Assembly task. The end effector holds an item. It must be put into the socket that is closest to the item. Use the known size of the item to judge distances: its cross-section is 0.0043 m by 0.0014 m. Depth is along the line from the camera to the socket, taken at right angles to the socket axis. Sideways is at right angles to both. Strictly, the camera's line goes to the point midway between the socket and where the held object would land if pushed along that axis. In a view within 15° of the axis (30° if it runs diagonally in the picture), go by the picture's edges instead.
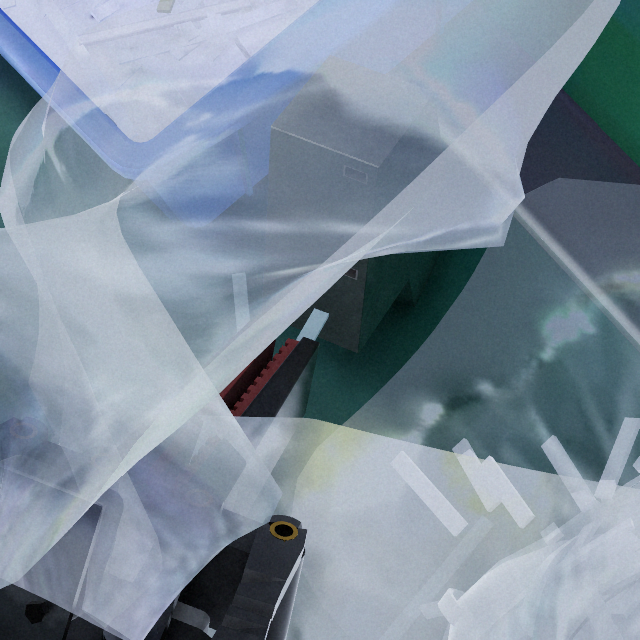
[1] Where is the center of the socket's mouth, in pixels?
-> [346, 270]
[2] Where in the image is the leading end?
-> [321, 312]
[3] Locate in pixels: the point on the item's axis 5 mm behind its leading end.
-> [314, 324]
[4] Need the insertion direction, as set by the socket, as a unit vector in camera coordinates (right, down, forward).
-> [0.45, -0.63, 0.63]
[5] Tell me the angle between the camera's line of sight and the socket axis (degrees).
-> 48.9
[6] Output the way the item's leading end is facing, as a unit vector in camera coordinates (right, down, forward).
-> [0.37, -0.64, 0.67]
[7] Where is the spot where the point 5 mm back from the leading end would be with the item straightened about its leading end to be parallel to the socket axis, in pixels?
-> [313, 324]
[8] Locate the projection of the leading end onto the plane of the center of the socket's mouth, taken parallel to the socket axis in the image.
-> [351, 271]
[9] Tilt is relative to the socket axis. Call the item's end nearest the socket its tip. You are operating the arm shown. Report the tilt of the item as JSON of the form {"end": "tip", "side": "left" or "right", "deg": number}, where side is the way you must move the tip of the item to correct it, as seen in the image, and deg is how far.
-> {"end": "tip", "side": "right", "deg": 4.1}
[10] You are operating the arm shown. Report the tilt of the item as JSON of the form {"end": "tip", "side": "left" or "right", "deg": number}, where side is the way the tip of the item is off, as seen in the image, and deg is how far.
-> {"end": "tip", "side": "left", "deg": 4.1}
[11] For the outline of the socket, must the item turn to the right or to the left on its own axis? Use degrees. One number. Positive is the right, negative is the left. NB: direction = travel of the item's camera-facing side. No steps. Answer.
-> -1.7
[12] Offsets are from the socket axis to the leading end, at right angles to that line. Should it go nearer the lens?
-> No
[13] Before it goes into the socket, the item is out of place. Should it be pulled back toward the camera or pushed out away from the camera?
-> Pushed out
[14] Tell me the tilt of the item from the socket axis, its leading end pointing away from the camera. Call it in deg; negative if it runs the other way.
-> 3.2
